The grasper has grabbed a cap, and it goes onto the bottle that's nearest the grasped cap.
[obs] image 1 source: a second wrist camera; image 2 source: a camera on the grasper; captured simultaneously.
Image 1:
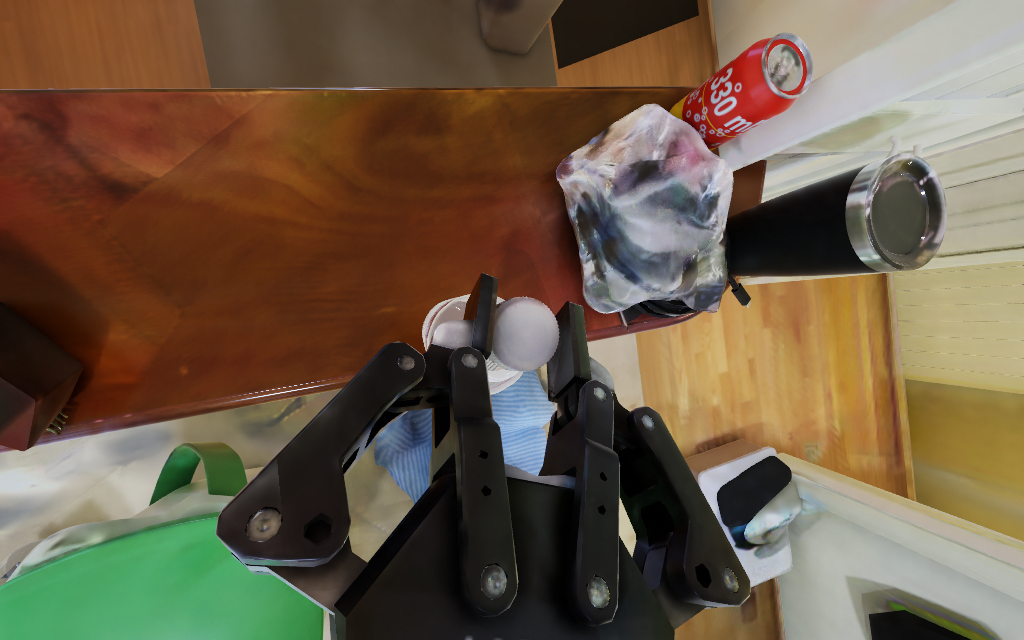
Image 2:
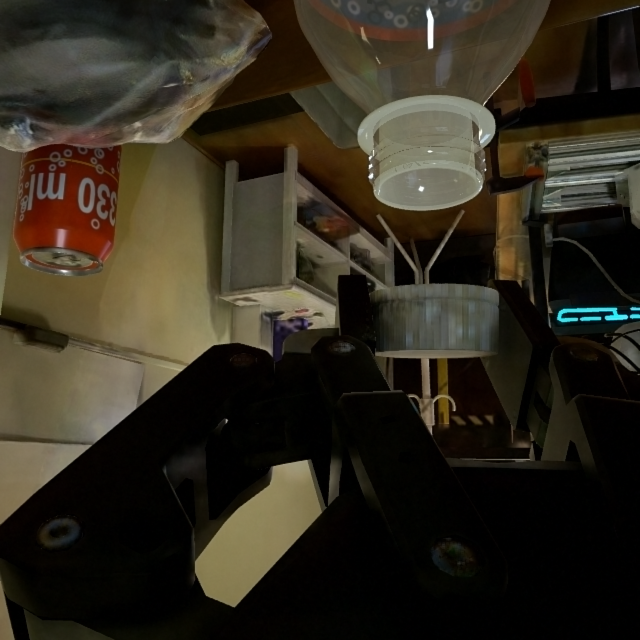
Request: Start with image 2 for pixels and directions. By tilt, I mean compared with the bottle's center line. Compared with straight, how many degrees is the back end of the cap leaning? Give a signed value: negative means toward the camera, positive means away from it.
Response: +6°
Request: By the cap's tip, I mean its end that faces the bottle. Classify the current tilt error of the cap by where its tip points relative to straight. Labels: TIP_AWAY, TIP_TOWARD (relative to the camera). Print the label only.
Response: TIP_TOWARD
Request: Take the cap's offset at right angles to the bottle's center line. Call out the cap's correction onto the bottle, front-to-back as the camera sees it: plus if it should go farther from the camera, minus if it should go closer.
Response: -11 mm
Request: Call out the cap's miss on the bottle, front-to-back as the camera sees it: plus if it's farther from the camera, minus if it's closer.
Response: +11 mm
